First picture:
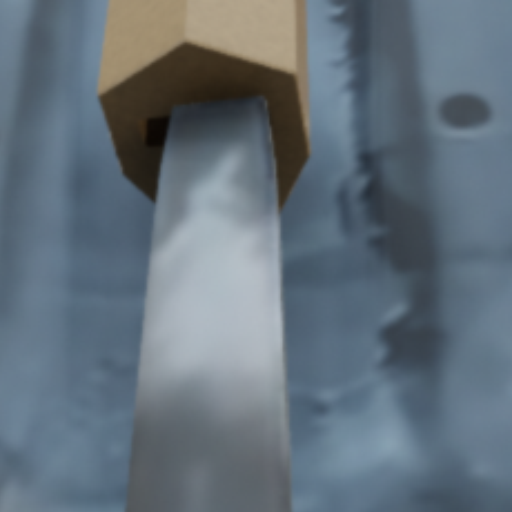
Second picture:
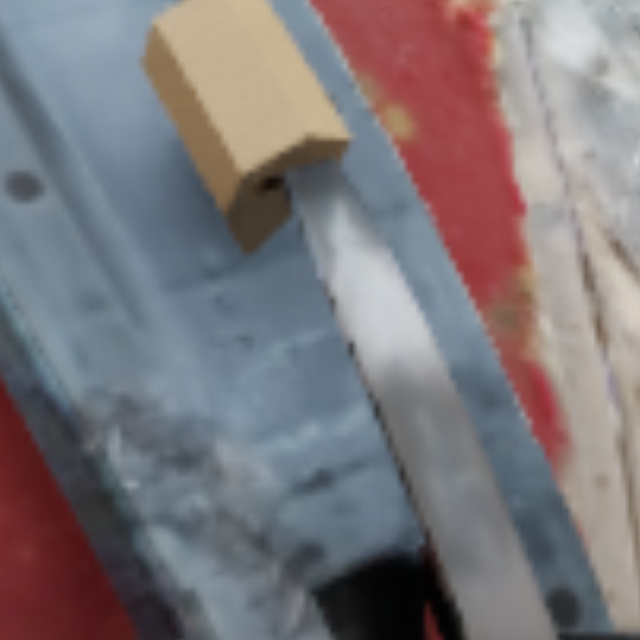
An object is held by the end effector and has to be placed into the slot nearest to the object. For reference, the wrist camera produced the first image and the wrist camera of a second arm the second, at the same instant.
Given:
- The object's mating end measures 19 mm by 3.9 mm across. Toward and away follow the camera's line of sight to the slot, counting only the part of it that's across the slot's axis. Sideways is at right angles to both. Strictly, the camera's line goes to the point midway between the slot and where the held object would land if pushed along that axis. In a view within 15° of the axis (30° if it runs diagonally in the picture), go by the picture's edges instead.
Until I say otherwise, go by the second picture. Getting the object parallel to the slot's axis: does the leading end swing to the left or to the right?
Left
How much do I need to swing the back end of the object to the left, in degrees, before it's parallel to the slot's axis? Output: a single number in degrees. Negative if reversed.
-3
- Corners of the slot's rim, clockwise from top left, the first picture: (136, 119), (269, 105), (274, 134), (144, 148)
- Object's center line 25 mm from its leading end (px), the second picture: (350, 258)
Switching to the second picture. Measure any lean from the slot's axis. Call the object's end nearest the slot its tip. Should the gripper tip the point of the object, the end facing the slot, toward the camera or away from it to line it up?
Away from it
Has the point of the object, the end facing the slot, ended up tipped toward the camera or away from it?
Toward the camera
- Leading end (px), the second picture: (306, 165)
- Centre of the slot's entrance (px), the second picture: (288, 178)
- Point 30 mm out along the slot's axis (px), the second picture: (346, 283)
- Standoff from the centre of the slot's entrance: 0.6 mm
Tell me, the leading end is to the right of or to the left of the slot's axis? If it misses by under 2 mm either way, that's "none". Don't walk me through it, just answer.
Right
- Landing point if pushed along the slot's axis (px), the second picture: (305, 163)
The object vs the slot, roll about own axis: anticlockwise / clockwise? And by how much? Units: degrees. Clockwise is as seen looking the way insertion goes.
Anticlockwise, 1°
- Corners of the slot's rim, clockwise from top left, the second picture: (254, 182), (328, 159), (320, 174), (247, 197)
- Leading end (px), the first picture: (219, 104)
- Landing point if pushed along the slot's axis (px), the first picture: (219, 102)
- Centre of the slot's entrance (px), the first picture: (205, 126)
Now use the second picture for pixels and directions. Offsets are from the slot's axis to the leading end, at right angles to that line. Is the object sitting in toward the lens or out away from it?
in
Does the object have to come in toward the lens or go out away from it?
out
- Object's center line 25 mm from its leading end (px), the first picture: (215, 230)
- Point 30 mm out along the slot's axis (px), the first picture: (199, 267)
